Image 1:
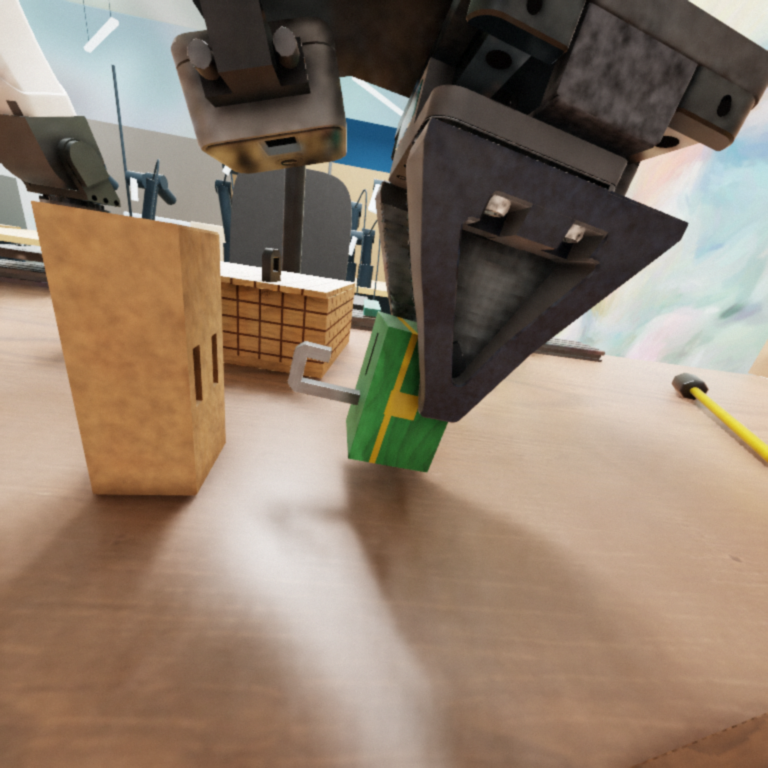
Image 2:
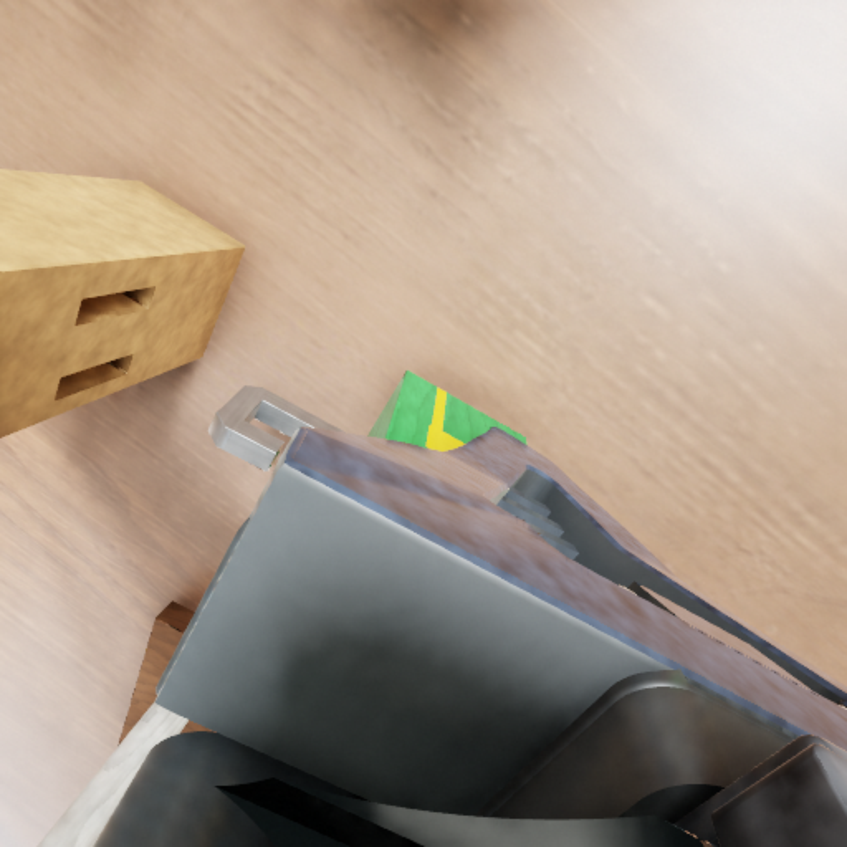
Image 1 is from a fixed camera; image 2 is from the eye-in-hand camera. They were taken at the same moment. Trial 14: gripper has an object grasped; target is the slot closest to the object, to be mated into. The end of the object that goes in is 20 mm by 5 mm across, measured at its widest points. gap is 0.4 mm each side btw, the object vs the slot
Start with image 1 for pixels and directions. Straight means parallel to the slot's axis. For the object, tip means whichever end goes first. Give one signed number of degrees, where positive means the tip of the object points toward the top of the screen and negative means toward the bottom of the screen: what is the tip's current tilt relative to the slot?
9
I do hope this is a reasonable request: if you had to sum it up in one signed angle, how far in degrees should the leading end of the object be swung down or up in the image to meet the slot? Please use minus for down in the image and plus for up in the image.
-9°
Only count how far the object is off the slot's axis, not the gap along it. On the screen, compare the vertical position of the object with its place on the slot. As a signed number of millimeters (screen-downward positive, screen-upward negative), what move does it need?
+1 mm
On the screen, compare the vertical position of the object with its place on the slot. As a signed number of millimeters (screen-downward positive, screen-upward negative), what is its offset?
-1 mm
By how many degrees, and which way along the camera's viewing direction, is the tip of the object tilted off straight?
2° toward the camera
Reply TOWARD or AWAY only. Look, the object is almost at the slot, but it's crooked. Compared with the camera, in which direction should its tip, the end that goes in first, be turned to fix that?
AWAY
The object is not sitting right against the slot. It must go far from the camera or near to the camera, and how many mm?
Far from the camera, by 6 mm.
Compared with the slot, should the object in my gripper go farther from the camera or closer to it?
It should go farther from the camera.
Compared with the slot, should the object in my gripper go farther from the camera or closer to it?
It should go farther from the camera.
